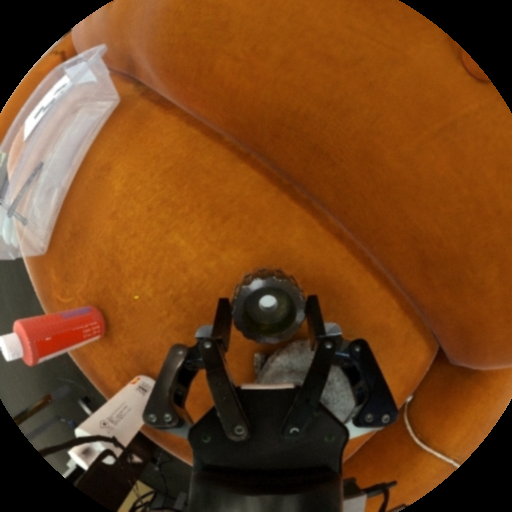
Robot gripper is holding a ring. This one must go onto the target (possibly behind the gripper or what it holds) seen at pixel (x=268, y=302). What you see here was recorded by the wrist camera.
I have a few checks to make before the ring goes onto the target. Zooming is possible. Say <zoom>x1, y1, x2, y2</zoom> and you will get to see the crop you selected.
<zoom>210, 240, 330, 360</zoom>
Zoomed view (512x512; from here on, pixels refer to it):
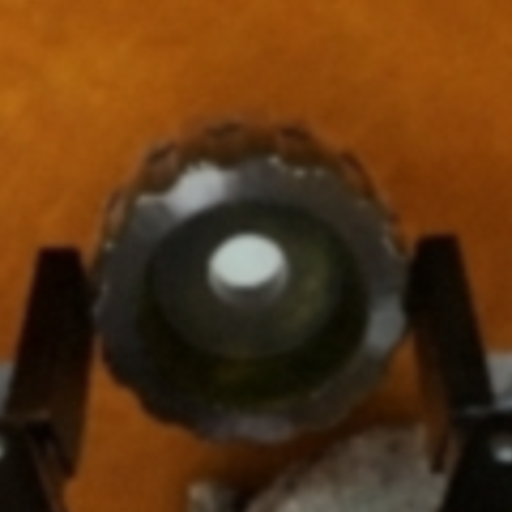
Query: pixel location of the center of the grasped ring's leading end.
[245, 250]
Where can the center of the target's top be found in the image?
[249, 267]
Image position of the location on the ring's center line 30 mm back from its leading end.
[252, 308]
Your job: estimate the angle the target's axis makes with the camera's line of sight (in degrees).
11°
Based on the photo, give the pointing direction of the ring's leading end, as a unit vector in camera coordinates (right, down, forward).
[0.02, -0.14, 0.99]
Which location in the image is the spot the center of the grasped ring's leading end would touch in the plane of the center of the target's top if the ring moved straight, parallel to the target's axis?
[245, 245]
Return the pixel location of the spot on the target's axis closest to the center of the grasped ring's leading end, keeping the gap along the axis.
[249, 273]
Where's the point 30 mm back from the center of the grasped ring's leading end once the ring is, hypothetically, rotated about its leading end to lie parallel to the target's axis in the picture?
[248, 280]
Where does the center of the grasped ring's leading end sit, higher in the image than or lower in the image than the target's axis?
Higher
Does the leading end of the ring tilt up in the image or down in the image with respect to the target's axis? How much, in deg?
Up, 10°
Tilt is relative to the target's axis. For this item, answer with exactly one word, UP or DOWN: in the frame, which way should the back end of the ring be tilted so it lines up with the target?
UP
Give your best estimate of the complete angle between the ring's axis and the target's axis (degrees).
10°
